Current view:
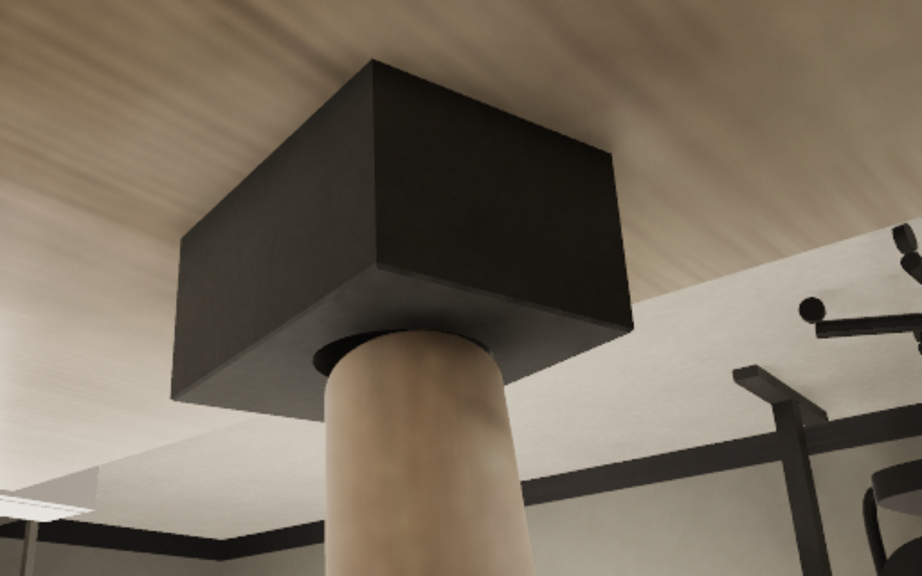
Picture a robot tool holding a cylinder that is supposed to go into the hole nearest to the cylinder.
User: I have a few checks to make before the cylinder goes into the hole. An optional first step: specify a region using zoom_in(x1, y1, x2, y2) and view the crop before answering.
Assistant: zoom_in(120, 166, 530, 576)
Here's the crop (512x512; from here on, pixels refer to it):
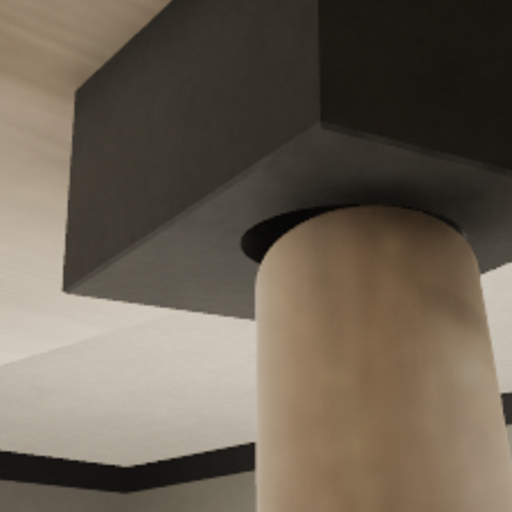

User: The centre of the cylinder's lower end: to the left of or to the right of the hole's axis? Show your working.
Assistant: Leading end at (367, 278), hole at (353, 243)
Gap along the axis ≈ 7.9 mm
Pushed straight in, it lands at (365, 222)
Its miss has a component of 12.8 px to the right
Scale that way ≈ 7.2 px/mm
Offset = 12.8 / 7.2 = 1.8 mm
Answer: right

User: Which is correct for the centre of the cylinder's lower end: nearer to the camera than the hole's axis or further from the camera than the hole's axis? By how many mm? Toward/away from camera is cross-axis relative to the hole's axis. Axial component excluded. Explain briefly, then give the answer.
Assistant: Leading end at (367, 278), hole at (353, 243)
Gap along the axis ≈ 7.9 mm
Pushed straight in, it lands at (365, 222)
Its miss has a component of 20.3 px nearer to the camera
Scale that way ≈ 2.41 px/mm
Offset = 20.3 / 2.41 = 8.4 mm
Answer: 8.4 mm nearer

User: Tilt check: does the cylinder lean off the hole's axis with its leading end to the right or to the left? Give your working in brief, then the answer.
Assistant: Leading end at (367, 278)
30 mm back along its center line: (387, 474)
If it were straight, that would be at (375, 509)
The difference has a component of 11.7 px to the right
At about 8.35 px/mm, that's 11.7 / 8.35 = 1.4 mm
Its back end leans asin(1.4 / 30) = 3° that way, so its leading end points to the left
Answer: left

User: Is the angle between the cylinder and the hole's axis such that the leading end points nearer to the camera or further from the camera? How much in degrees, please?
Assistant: 23° further

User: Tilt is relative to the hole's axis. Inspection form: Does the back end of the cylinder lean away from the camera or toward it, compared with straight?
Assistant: The back end leans 23° toward the camera.

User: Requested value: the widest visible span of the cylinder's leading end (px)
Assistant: 222

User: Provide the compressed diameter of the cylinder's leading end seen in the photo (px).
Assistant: 143

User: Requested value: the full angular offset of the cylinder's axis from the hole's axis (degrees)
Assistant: 23
